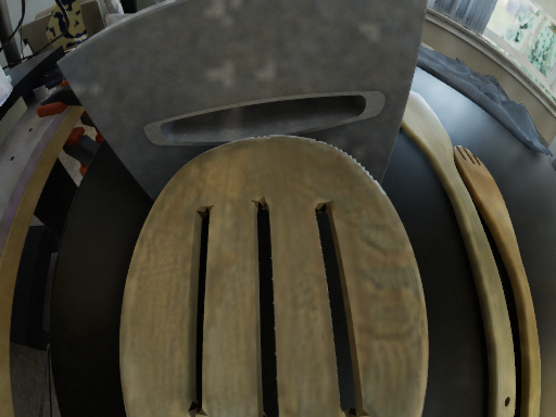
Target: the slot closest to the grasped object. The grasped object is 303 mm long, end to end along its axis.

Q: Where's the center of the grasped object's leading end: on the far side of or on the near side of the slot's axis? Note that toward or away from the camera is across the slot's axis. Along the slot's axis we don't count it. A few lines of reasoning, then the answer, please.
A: Leading end at (260, 138), slot at (260, 121)
Gap along the axis ≈ 0.5 mm
Pushed straight in, it lands at (260, 137)
Its miss has a component of 16.0 px to the far side
Scale that way ≈ 2.73 px/mm
Offset = 16.0 / 2.73 = 5.9 mm
So: far side
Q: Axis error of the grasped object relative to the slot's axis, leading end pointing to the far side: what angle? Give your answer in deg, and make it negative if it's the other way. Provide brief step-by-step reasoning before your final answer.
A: If it were straight, the grasped object would be seen about 40° from end-on
It's seen about 39° from end-on
Its rear end leans 40 - 39 = 1° to the near side, so its leading end points to the far side
So: 1
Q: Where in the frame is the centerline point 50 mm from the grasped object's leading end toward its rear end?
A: (256, 325)
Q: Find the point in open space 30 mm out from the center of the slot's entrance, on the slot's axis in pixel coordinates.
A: (258, 214)
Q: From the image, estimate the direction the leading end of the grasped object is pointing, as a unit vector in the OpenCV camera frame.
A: [-0.02, -0.82, 0.57]
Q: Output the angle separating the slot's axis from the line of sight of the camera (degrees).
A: 36 degrees
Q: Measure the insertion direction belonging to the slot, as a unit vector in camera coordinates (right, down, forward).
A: [-0.04, -0.84, 0.55]
